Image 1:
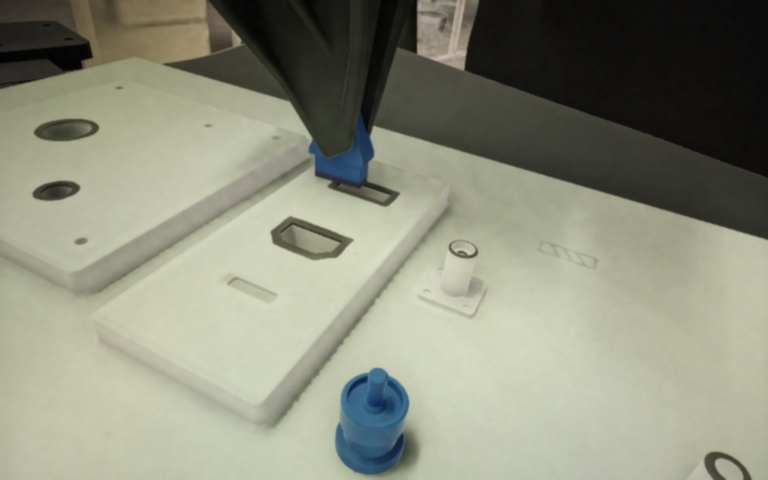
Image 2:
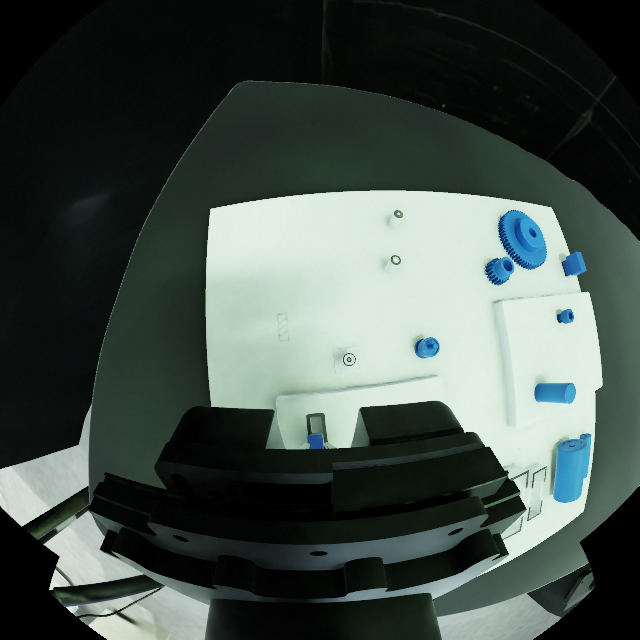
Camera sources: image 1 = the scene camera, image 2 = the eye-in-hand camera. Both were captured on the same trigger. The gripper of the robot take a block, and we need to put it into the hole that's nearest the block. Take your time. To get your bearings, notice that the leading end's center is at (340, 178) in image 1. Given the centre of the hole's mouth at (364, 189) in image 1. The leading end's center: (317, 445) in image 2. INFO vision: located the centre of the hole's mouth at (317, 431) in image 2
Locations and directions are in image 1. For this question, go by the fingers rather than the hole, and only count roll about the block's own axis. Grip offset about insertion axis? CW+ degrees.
-7.3°
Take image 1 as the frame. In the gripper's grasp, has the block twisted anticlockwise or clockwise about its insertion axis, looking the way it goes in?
Anticlockwise
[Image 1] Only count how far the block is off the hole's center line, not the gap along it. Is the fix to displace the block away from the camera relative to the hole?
No
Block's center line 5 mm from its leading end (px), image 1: (341, 166)
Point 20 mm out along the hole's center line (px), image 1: (368, 138)
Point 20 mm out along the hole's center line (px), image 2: (316, 438)
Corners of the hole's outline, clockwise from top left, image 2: (309, 417), (321, 416), (324, 444), (312, 445)
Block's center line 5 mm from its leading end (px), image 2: (317, 448)
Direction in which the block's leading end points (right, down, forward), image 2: [-0.01, 0.17, 0.99]
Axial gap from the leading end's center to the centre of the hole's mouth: 0.8 mm
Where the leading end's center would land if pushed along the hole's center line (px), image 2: (317, 445)
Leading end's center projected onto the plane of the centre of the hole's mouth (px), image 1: (340, 180)
